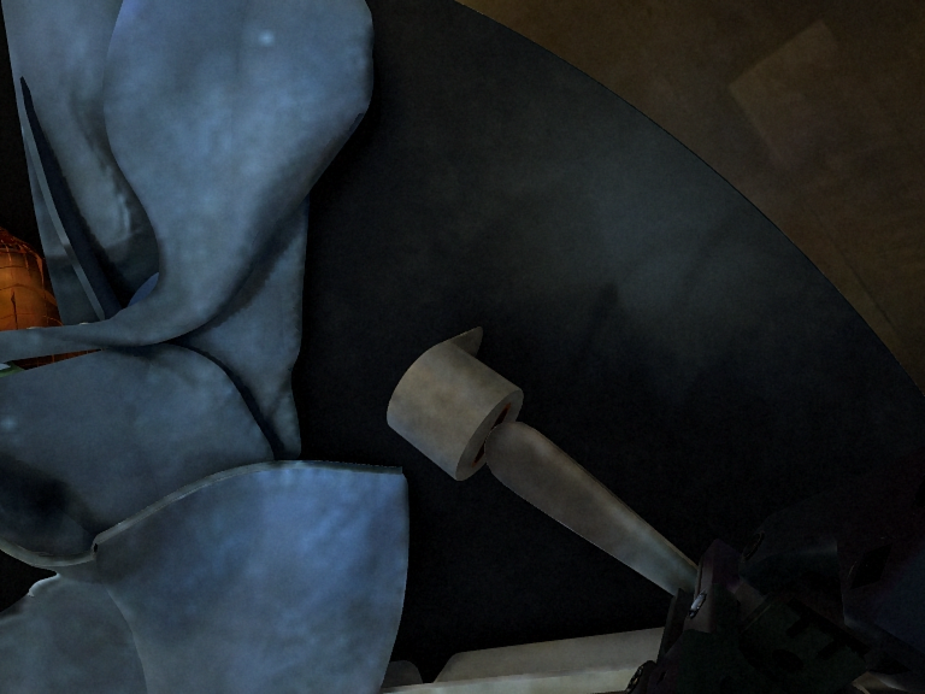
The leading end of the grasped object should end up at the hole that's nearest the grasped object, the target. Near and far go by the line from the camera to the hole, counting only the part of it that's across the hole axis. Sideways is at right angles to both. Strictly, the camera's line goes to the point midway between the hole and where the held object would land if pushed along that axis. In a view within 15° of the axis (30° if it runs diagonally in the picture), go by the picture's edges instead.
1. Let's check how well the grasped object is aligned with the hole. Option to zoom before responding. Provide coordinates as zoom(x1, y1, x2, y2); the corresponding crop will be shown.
zoom(390, 360, 710, 680)
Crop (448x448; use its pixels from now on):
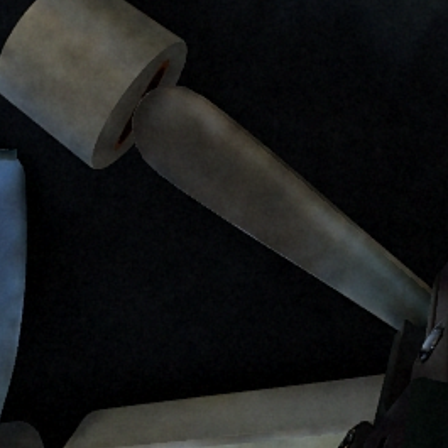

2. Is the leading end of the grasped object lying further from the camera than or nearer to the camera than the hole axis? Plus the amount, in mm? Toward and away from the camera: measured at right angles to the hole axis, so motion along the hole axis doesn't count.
5.2 mm nearer

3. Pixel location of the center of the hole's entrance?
(141, 105)

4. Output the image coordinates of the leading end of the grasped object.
(138, 103)

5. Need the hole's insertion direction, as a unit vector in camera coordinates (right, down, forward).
[-0.76, -0.52, 0.39]

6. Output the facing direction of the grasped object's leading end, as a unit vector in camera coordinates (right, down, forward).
[-0.76, -0.52, 0.40]

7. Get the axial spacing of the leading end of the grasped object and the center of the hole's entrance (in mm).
0.5

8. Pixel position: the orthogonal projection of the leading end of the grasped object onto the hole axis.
(143, 107)

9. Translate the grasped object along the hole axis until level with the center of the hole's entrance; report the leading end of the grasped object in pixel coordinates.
(136, 102)

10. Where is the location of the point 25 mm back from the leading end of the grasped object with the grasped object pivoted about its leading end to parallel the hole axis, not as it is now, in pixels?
(228, 170)
